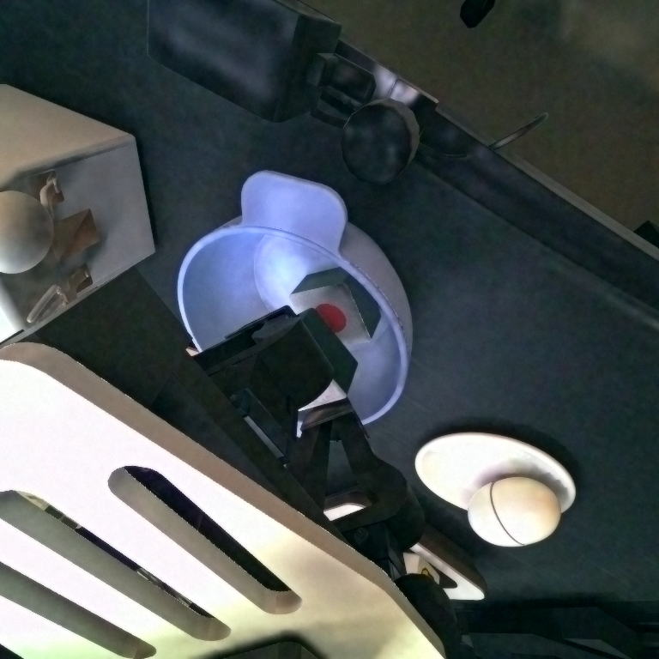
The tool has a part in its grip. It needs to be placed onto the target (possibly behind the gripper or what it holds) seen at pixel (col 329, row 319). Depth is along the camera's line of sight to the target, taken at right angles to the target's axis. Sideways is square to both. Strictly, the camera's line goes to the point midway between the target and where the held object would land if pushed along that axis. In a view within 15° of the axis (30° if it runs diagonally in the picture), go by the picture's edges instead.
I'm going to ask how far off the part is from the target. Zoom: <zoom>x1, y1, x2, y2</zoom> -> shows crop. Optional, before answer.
<zoom>190, 240, 390, 440</zoom>
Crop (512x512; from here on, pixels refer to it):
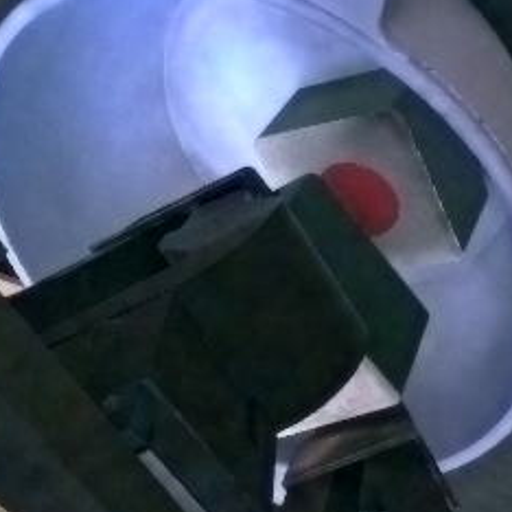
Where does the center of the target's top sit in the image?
(356, 201)
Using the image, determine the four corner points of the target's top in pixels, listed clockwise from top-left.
(247, 141), (398, 108), (465, 262), (321, 278)
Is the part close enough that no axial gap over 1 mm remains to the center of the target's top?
No
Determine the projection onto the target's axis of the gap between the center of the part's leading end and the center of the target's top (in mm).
20.3 mm
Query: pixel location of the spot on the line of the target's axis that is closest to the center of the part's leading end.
(317, 263)
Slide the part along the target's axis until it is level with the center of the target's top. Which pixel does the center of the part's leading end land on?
(346, 213)
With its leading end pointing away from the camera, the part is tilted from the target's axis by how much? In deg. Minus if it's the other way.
3
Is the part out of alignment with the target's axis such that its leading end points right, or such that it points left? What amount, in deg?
Left, 3 deg
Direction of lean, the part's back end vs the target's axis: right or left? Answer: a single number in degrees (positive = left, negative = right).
-3
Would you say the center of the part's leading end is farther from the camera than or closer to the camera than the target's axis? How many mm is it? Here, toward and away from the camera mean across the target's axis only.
Farther, 4.3 mm
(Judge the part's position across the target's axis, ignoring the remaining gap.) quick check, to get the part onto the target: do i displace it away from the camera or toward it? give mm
toward the camera, 4.3 mm
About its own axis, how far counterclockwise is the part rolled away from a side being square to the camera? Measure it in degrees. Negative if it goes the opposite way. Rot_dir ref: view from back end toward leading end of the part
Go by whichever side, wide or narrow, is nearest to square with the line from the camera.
-30
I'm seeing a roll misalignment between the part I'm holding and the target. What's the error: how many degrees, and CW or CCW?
13° CCW
